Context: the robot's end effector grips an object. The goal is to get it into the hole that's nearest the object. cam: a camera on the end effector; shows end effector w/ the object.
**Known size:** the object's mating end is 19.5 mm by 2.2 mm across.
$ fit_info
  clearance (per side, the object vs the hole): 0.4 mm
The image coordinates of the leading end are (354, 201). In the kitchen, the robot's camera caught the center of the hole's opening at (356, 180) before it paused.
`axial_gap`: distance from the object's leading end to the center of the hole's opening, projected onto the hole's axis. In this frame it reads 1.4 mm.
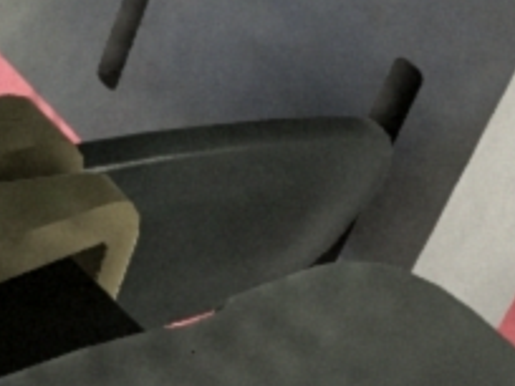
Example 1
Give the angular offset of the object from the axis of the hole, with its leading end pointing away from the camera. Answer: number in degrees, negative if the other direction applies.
1
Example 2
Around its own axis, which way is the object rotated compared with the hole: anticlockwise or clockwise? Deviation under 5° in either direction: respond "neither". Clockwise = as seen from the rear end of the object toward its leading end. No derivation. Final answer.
clockwise
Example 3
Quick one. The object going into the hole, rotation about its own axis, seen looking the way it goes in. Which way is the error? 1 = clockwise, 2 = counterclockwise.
1
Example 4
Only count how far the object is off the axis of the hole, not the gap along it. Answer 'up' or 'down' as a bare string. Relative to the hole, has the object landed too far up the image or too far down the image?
down
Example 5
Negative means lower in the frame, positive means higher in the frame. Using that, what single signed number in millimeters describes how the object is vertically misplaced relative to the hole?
-1.5 mm
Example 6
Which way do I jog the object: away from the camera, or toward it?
away
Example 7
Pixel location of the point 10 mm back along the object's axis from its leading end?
(256, 221)
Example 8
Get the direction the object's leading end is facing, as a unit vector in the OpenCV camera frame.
[0.70, -0.09, 0.70]
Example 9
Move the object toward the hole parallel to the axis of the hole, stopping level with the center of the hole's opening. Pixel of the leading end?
(367, 199)
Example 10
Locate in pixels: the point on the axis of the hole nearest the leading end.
(343, 182)
